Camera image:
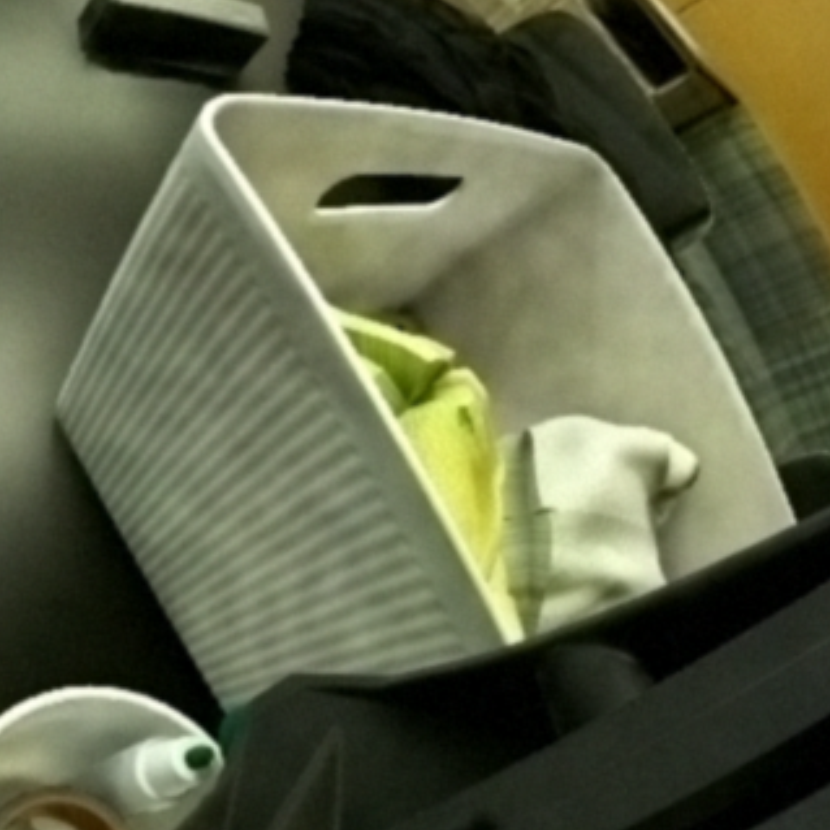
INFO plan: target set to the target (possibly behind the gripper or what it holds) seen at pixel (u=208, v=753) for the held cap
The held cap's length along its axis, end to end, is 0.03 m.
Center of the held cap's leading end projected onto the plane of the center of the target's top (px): (225, 749)
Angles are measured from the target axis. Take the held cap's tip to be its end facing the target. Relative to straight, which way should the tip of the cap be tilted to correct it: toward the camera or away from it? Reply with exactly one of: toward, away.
away
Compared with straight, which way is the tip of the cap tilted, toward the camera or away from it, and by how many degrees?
Toward the camera, 9.2°
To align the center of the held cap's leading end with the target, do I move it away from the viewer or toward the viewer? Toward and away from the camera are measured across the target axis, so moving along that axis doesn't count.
Toward
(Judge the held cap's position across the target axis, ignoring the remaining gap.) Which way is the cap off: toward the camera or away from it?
Away from the camera, 4.4 mm.
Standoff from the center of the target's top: 10.6 mm
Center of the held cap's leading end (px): (248, 744)
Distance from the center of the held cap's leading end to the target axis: 4.4 mm
